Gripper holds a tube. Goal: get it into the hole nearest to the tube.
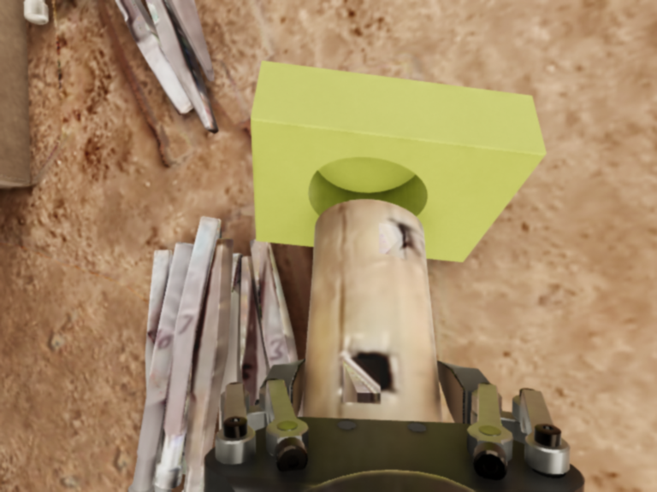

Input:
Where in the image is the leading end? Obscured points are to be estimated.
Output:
[366, 232]
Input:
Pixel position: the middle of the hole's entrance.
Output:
[364, 198]
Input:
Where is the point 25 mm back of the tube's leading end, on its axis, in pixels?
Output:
[366, 269]
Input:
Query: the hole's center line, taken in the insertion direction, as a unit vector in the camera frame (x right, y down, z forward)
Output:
[0.05, -0.86, 0.51]
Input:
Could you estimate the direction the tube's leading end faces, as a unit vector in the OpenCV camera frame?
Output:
[0.04, -0.83, 0.55]
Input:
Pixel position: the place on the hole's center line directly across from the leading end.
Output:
[364, 205]
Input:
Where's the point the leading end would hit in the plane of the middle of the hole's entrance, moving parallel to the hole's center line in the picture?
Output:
[366, 225]
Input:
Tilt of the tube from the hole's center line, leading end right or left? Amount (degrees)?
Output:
1° left
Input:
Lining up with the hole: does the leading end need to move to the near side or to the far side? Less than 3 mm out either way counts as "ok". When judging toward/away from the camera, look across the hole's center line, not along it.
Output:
Near side
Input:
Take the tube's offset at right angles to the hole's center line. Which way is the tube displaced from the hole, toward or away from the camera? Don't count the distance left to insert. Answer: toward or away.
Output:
away
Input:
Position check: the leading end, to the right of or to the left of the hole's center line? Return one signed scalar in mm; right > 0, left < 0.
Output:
1
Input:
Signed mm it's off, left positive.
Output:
-1 mm
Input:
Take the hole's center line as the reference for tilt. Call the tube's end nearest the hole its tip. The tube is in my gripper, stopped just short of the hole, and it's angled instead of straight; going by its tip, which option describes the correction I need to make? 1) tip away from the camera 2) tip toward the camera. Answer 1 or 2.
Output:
2
